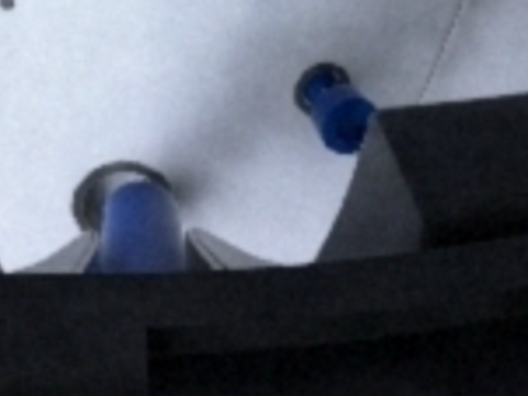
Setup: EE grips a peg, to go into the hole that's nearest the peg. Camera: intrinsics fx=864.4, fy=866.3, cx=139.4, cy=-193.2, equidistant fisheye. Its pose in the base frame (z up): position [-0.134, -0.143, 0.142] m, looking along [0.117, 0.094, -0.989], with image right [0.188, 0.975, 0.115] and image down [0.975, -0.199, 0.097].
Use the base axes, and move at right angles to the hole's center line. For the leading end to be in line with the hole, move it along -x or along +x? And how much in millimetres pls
-x, 0.8 mm

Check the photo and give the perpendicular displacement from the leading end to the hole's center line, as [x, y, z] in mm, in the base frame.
[-0.8, -3.5, 0.0]

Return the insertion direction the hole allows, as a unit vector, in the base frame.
[0.00, 0.00, -1.00]

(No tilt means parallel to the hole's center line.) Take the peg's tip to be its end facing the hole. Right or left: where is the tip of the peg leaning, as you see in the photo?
right

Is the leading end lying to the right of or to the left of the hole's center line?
right

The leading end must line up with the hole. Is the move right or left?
left

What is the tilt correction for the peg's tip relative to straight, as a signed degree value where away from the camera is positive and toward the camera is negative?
-11°

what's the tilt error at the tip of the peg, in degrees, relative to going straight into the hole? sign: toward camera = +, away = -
-11°

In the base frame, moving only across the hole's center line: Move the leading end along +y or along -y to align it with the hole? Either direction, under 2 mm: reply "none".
-y
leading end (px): (141,213)
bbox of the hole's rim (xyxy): [83, 172, 162, 238]
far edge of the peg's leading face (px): (148,246)
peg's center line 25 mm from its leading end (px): (144,262)
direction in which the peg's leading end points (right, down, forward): [-0.02, 0.09, 1.00]
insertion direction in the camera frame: [-0.12, -0.10, 0.99]
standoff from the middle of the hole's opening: 3.5 mm
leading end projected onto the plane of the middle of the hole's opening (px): (139,205)
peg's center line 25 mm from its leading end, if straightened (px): (157,282)
